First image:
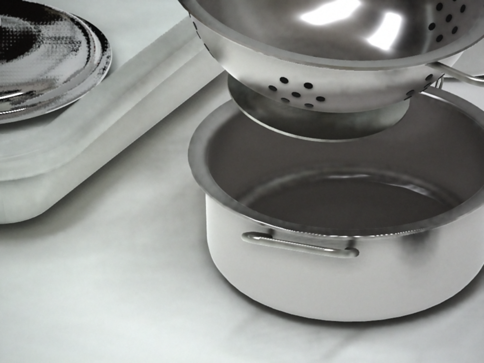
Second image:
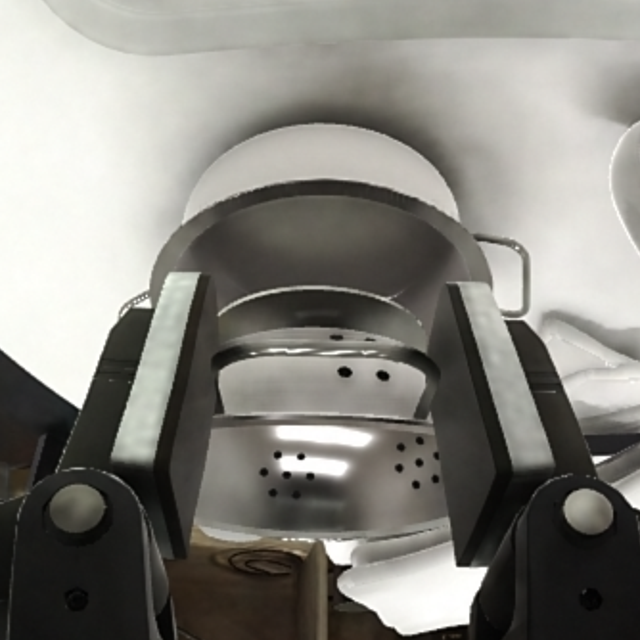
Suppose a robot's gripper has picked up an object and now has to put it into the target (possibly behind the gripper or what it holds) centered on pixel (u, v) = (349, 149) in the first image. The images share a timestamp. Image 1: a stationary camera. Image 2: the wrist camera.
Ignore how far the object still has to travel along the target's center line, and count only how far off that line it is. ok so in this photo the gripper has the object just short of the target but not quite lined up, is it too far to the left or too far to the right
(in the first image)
too far to the left
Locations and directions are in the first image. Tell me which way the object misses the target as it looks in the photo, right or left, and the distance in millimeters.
Left, 9.7 millimeters
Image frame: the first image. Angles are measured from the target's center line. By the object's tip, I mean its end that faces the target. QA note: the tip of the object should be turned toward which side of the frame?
Right
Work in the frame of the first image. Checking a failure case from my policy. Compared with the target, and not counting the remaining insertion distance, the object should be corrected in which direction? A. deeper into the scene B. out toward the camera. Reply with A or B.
B
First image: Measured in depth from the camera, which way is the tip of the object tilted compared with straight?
Away from the camera
